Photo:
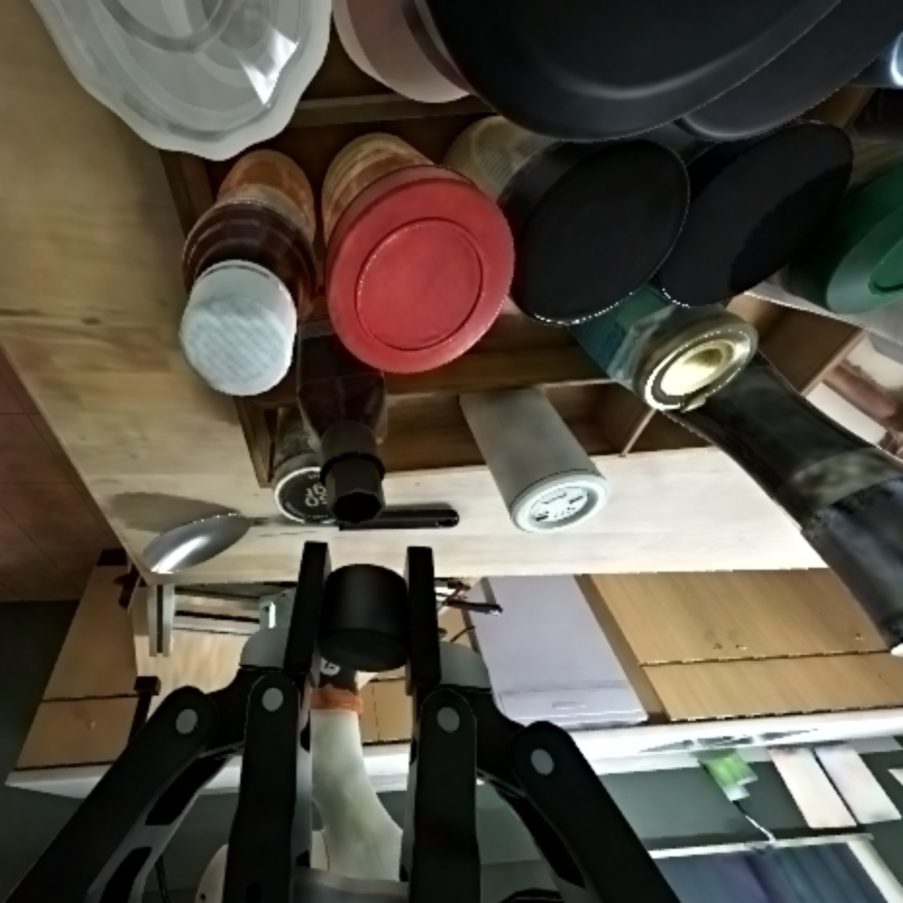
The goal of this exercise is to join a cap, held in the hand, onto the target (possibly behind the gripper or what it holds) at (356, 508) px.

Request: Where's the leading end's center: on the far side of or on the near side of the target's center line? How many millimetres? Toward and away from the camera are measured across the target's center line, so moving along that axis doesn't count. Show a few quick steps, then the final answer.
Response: Leading end at [366, 588], target at [356, 508]
Gap along the axis ≈ 32.2 mm
Pushed straight on, it lands at [356, 507]
Its miss has a component of 0.7 px to the near side
Scale that way ≈ 1.69 px/mm
Offset = 0.7 / 1.69 = 0.4 mm
=> 0.4 mm to the near side
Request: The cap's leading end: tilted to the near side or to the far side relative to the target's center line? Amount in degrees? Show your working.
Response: If it were straight, the cap would be seen about 63° from end-on
It's seen about 58° from end-on
Its tail end leans 63 - 58 = 5° to the near side, so its leading end points to the far side
=> 5 degrees to the far side
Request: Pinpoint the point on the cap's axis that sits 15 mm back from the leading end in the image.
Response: [363, 635]
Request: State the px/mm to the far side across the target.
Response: 1.7
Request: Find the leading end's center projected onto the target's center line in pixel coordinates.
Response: [366, 588]
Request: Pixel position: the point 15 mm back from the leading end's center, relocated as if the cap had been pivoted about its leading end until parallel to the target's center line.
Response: [372, 637]
